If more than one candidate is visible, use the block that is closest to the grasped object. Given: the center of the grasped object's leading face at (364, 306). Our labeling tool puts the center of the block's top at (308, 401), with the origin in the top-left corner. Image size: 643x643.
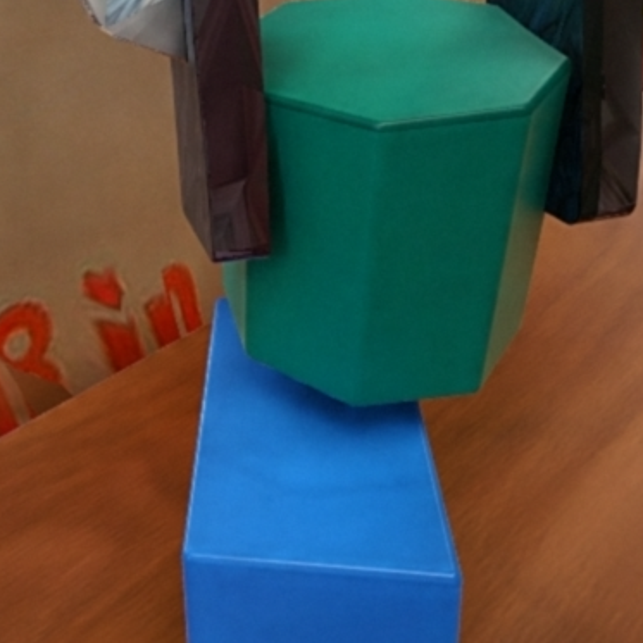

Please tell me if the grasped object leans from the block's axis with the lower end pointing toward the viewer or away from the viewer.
away
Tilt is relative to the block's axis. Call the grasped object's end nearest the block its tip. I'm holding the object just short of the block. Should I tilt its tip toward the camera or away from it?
Toward the camera.
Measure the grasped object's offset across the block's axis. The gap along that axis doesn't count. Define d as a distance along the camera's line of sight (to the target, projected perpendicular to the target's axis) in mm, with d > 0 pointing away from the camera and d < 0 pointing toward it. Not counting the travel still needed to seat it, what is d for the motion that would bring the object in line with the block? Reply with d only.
-11.3
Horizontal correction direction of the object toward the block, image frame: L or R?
L
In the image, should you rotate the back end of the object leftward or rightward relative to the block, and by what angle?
Leftward, 3°
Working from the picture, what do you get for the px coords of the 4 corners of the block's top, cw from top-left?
(214, 294), (395, 297), (466, 580), (179, 555)
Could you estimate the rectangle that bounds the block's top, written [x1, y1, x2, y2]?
[179, 294, 466, 580]
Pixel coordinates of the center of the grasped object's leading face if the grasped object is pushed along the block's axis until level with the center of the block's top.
(363, 359)
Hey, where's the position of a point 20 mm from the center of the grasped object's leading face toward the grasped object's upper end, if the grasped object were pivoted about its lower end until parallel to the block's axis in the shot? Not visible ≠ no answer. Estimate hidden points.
(365, 175)
